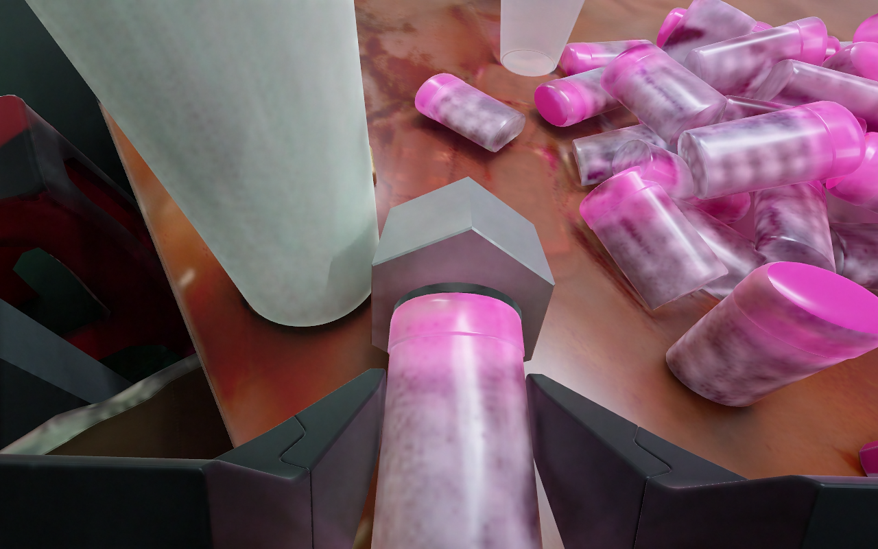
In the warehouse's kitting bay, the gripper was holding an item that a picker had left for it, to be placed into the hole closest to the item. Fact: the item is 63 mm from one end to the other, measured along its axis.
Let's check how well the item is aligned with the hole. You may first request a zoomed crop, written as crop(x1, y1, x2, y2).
crop(270, 119, 700, 549)
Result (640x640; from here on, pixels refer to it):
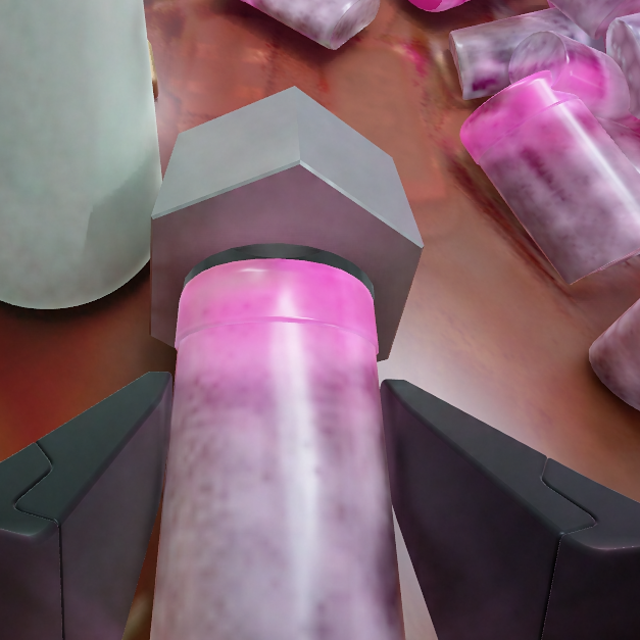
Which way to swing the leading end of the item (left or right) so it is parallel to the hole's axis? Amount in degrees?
0°
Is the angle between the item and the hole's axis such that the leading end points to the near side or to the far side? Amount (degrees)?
Near side, 20°
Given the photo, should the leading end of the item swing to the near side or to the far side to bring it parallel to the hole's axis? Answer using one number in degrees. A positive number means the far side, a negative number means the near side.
20
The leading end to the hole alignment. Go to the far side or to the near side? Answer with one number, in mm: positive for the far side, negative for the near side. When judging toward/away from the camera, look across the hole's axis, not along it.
7.1
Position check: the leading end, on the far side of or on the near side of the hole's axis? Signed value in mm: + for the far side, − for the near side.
-7.1
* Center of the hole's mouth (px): (278, 294)
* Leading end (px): (276, 282)
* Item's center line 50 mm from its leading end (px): (277, 568)
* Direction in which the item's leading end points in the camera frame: [0.02, -0.80, 0.59]
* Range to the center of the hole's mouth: 12.9 cm
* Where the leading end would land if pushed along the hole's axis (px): (276, 267)
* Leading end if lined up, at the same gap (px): (278, 309)
